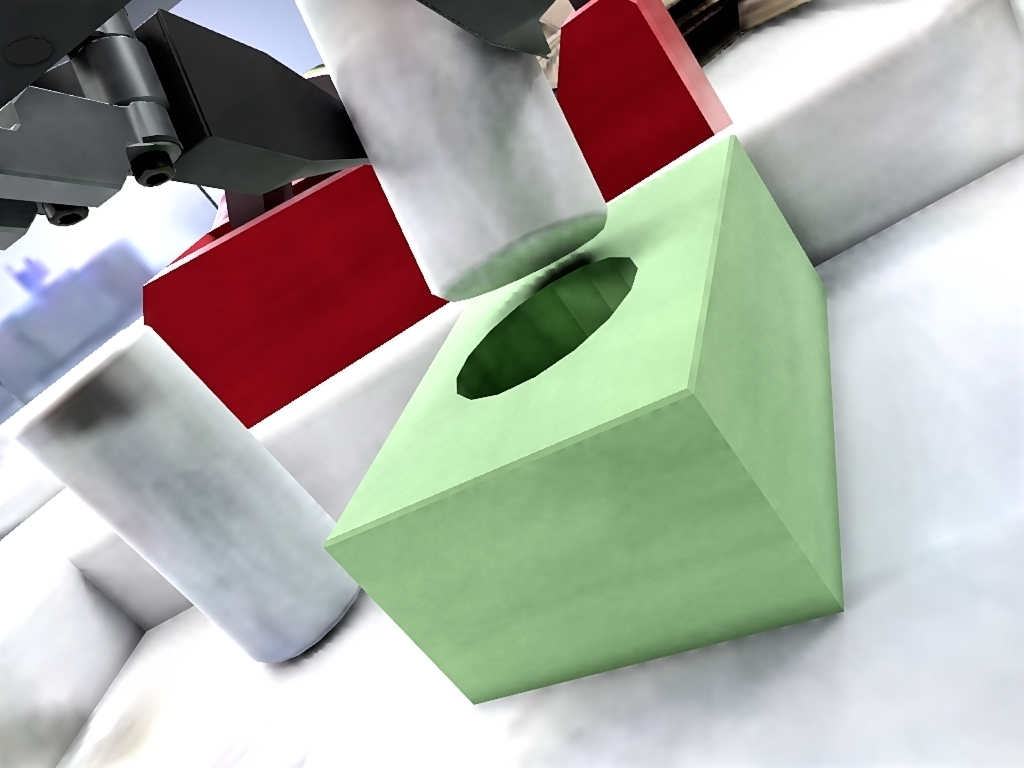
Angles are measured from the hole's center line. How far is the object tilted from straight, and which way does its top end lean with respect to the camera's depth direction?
22 degrees, top end away from the camera

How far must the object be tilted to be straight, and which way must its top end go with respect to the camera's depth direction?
22 degrees, top end toward the camera

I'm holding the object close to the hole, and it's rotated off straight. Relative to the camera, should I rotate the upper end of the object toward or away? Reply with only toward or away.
toward

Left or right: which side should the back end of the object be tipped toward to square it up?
Left

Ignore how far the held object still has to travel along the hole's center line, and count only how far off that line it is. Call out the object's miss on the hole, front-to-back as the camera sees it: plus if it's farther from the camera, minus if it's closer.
+12.4 mm

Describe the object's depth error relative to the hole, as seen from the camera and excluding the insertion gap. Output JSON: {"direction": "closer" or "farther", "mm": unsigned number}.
{"direction": "farther", "mm": 12.4}

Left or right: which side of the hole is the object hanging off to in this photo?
right

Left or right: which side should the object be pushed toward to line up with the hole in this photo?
left
